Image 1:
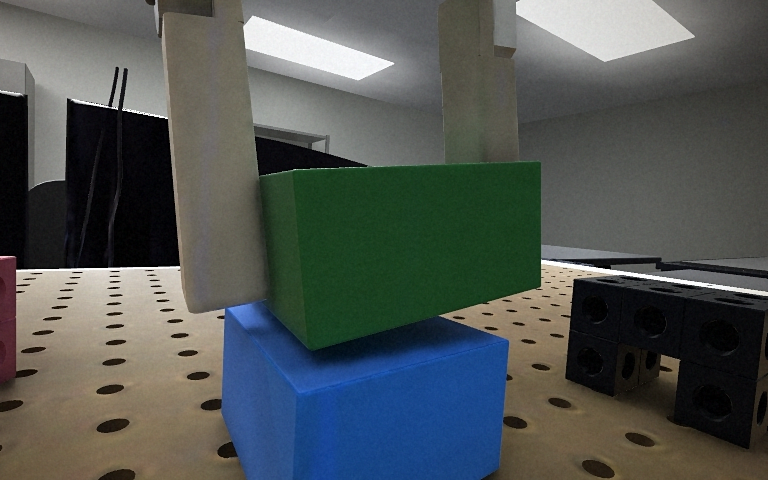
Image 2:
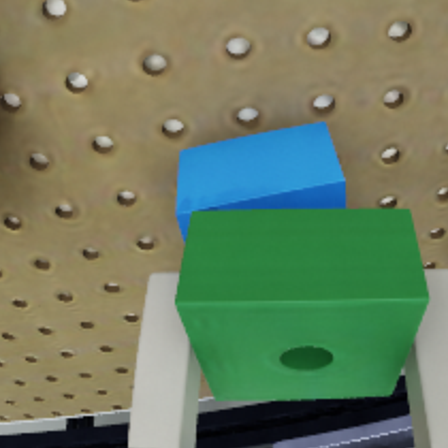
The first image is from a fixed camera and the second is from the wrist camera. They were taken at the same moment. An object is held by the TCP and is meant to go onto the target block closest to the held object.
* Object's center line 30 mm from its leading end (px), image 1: (372,175)

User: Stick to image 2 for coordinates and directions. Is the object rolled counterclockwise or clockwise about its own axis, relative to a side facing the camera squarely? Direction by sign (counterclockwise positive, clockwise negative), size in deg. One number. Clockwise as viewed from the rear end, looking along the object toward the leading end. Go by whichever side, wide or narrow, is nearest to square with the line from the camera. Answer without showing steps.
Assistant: 0
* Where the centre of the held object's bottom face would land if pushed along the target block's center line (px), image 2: (297,255)
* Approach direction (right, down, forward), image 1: [-0.06, 1.00, 0.06]

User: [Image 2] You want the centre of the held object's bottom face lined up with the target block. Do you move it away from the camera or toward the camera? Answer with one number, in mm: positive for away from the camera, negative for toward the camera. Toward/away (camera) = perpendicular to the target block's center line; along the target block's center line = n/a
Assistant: 2.5

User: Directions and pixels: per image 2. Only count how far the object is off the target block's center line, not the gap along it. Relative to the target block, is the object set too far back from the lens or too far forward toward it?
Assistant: Too far forward toward the lens, 2.5 mm.
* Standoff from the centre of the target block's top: 8.5 mm
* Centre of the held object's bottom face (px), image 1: (379,286)
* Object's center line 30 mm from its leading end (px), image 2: (302,358)
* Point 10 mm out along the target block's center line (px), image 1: (352,283)

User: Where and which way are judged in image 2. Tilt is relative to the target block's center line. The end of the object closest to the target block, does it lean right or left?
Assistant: It leans right.

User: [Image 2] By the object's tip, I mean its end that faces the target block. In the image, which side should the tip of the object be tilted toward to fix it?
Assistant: Left
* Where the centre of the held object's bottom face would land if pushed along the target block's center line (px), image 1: (377,316)

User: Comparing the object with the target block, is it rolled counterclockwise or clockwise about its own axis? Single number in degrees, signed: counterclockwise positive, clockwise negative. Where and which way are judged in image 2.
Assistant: -5

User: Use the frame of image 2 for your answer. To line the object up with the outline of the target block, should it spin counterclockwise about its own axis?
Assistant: Yes
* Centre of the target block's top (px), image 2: (268,265)

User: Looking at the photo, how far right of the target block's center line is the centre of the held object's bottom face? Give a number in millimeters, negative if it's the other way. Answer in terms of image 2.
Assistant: 9.9

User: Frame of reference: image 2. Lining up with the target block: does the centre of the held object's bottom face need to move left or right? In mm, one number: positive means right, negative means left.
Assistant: -9.9
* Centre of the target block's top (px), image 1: (350,322)
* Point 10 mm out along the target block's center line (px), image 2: (272,288)
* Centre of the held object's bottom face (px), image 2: (301,274)
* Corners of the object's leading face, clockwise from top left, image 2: (190,210), (410,207), (382,321), (220,324)
